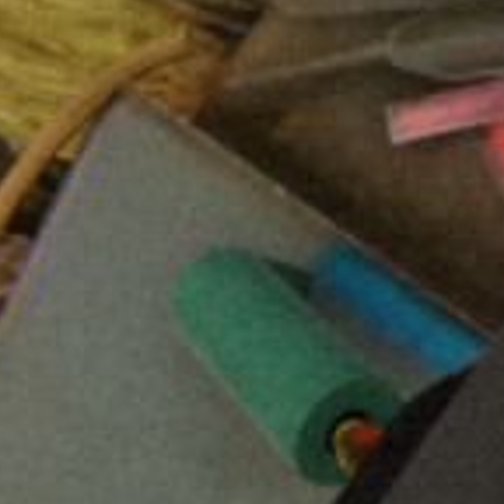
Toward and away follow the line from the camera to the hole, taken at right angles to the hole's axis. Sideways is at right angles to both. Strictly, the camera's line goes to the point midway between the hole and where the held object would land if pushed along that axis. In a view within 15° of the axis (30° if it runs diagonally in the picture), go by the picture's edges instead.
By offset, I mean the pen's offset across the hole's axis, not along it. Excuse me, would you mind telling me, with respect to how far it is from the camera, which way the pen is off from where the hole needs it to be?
Too near the camera
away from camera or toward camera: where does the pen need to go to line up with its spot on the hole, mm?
away from camera, 4.8 mm
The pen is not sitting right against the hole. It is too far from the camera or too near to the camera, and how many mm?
Too near to the camera, by 4.8 mm.
